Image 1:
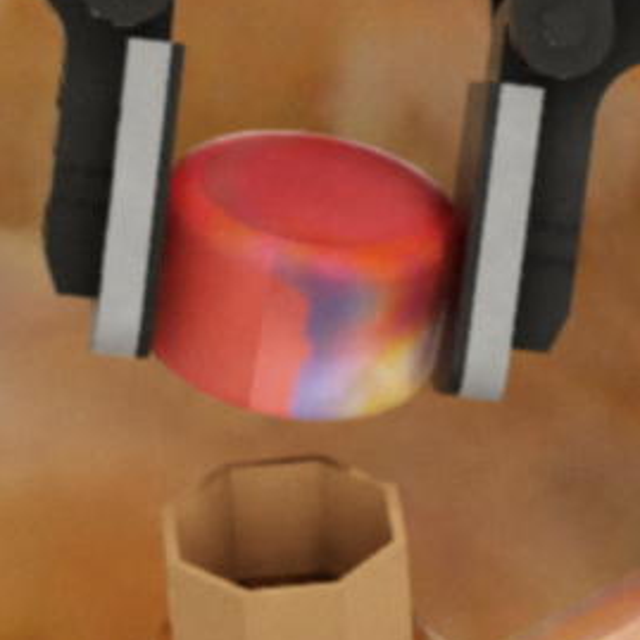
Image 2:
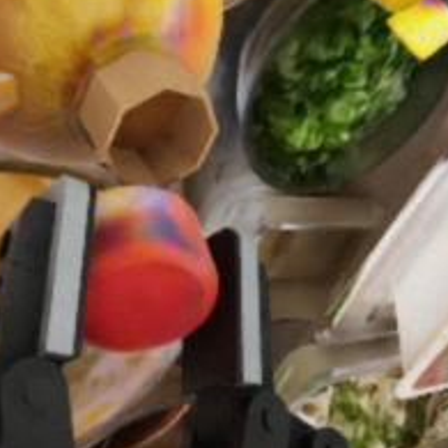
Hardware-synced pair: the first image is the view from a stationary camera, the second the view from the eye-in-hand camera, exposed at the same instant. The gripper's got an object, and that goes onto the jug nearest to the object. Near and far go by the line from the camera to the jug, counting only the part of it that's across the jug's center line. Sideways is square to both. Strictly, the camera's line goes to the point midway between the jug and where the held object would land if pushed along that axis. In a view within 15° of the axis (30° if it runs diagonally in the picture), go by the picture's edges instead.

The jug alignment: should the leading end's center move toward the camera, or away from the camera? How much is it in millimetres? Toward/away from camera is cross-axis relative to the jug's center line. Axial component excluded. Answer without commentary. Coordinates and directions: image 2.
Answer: Toward, 13 mm

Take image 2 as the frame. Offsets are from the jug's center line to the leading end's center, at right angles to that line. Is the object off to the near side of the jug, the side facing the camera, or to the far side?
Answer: far

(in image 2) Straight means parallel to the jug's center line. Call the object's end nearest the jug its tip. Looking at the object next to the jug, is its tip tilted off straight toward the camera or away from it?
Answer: Its tip is tilted off away from the camera.

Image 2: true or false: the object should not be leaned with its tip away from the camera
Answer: true

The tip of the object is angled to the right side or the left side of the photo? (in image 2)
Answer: It is angled to the right side.

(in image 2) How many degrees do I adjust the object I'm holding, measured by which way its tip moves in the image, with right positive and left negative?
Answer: -10°

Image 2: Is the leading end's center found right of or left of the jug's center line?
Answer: Left
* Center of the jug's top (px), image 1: x=282, y=523
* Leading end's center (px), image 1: x=287, y=350
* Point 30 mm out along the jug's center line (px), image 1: x=269, y=311
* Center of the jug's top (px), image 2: x=162, y=141
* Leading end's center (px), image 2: x=127, y=241
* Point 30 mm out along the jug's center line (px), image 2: x=220, y=221
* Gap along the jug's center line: 9 mm
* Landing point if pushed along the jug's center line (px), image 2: x=115, y=218
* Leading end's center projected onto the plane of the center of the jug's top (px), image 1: x=291, y=410

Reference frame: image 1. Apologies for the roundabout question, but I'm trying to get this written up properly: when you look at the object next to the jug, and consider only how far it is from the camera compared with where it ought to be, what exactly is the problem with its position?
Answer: It's too far from the camera

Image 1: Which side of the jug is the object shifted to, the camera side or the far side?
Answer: The far side, 24 mm.

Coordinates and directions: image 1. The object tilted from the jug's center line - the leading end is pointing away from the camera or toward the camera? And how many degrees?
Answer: Toward, 4 degrees
